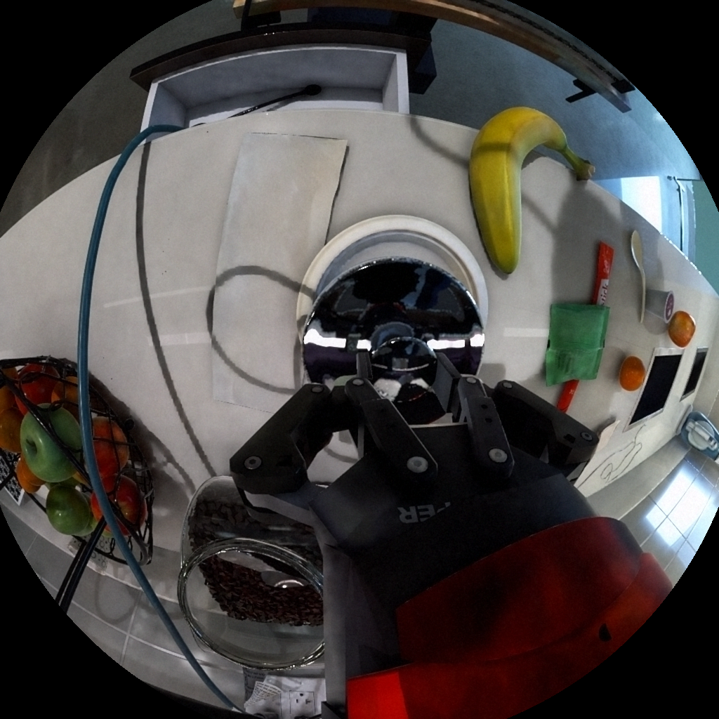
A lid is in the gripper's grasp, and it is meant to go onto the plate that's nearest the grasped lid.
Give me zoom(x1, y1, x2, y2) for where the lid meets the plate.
zoom(200, 110, 630, 540)
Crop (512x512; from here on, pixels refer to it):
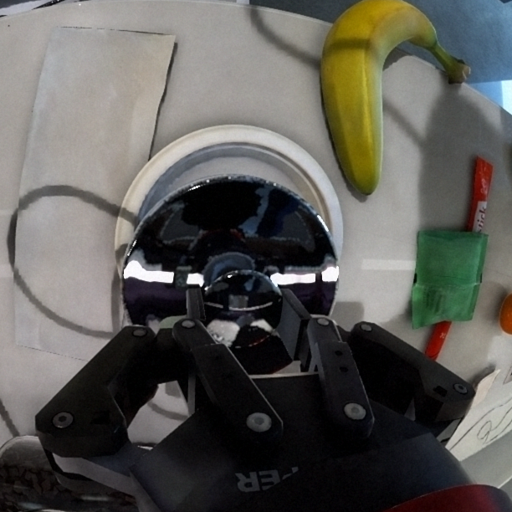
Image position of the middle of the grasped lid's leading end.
[230, 282]
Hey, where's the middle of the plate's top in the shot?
[240, 248]
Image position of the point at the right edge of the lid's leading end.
[327, 282]
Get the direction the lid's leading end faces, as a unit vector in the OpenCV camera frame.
[-0.02, -0.39, 0.92]
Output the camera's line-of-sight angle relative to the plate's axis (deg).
20.3
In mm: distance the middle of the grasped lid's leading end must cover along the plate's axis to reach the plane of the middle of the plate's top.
6 mm
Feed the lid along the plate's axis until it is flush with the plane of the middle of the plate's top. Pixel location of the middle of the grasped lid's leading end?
[228, 278]
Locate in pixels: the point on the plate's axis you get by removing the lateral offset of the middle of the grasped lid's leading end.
[243, 250]
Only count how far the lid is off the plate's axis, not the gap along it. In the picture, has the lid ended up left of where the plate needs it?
Yes
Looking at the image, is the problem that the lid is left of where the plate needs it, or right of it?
It's left of it.
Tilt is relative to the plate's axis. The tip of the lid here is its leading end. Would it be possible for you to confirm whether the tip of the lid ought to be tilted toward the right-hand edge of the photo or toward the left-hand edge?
It ought to be tilted toward the left-hand edge.
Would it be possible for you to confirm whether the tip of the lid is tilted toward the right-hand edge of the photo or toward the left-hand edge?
It is tilted toward the right-hand edge.
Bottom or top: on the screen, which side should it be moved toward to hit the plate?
top
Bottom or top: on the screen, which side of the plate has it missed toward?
bottom
